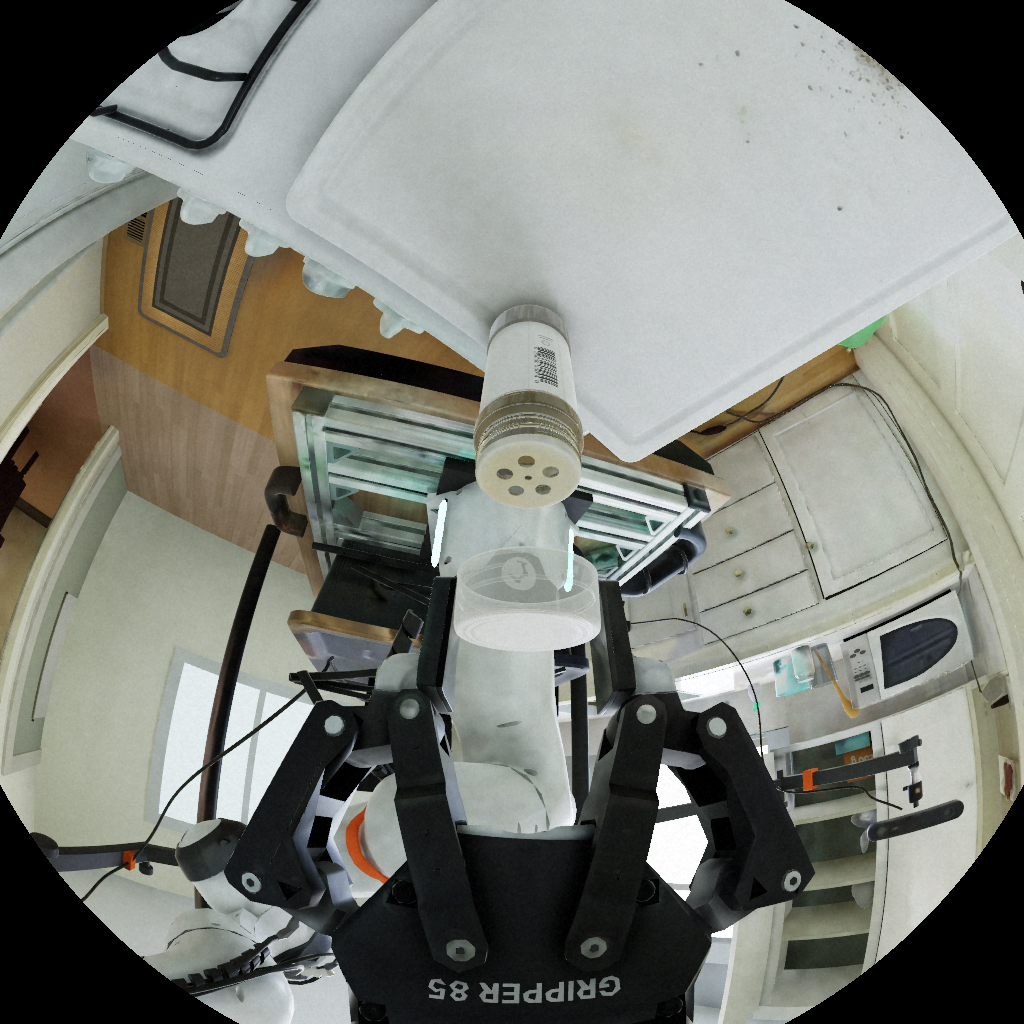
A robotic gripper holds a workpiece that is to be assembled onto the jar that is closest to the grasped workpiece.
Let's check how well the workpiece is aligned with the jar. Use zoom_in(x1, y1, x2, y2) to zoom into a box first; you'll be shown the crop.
zoom_in(380, 360, 700, 680)
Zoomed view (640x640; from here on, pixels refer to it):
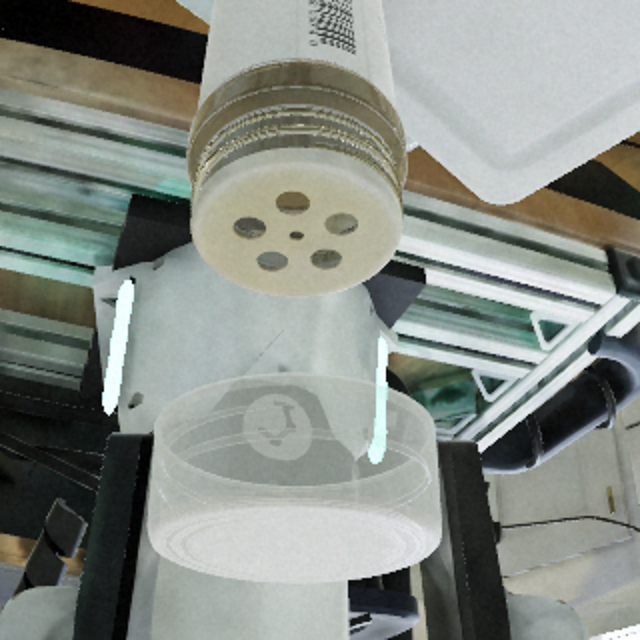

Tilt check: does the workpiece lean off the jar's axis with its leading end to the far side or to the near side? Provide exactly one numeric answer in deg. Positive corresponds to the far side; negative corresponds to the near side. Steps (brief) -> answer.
If it were straight, the workpiece would be seen about 64° from end-on
It's seen about 66° from end-on
Its rear end leans 66 - 64 = 2° to the far side, so its leading end points to the near side
Answer: -2
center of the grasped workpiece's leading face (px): (294, 438)
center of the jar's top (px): (296, 236)
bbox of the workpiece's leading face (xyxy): [154, 372, 435, 487]
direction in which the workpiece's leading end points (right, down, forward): [0.03, -0.84, 0.55]
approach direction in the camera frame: [0.02, -0.81, 0.59]
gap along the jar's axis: 41.3 mm
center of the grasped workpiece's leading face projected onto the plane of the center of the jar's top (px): (295, 236)
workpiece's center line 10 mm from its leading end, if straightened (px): (294, 498)
